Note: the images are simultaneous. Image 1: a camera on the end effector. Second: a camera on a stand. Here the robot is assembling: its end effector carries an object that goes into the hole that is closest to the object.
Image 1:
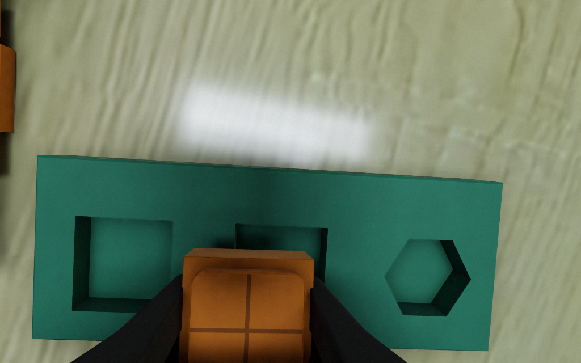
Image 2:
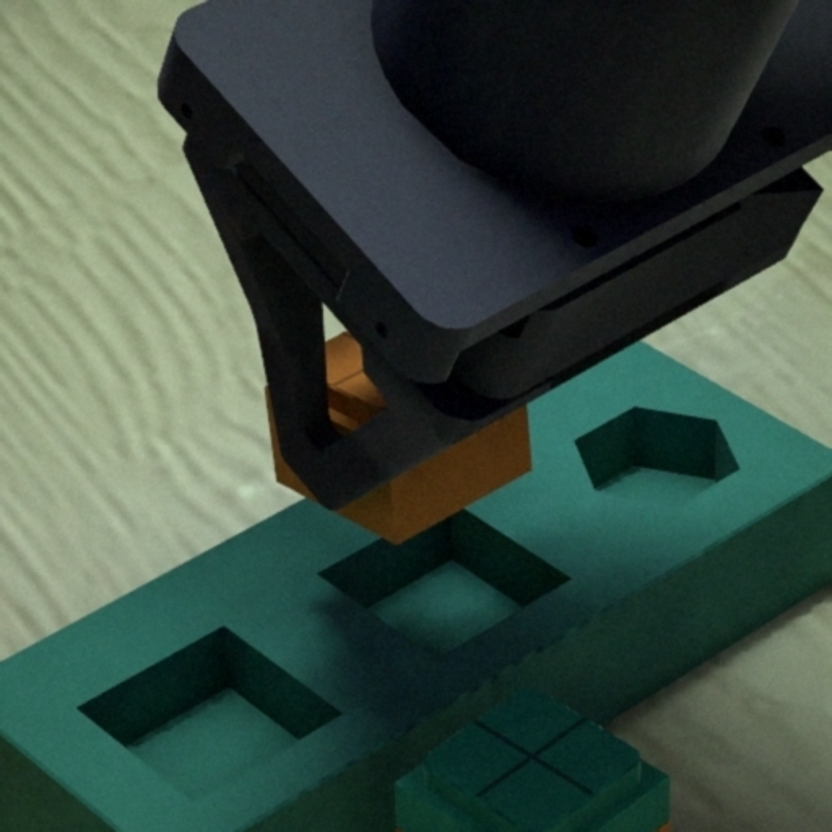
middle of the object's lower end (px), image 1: (247, 305)
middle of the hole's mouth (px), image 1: (279, 271)
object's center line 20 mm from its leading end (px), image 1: (247, 325)
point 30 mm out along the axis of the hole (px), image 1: (284, 300)
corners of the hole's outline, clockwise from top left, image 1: (235, 223), (328, 228), (322, 318), (230, 315)
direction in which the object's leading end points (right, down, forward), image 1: [-0.10, 0.05, 0.99]
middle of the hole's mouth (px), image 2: (444, 576)
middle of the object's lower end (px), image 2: (403, 476)
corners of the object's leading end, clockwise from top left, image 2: (275, 481), (410, 411), (533, 470), (396, 545)
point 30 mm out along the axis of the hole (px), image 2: (440, 441)
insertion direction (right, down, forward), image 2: [0.03, 0.82, 0.58]
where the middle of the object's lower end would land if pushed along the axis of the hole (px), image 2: (408, 606)
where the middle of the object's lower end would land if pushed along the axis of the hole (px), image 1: (249, 277)
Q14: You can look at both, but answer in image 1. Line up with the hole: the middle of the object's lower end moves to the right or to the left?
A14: right
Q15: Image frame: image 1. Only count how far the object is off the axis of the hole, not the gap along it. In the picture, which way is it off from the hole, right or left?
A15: left
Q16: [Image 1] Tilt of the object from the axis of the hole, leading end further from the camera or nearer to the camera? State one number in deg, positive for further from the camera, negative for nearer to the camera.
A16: 6.2
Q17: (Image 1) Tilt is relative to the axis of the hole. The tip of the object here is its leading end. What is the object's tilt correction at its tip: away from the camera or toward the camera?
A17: The tip needs 6.2° toward the camera.
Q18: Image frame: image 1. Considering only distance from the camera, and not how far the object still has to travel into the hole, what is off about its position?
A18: It is too far from the camera
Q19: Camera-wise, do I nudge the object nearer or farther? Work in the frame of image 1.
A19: nearer
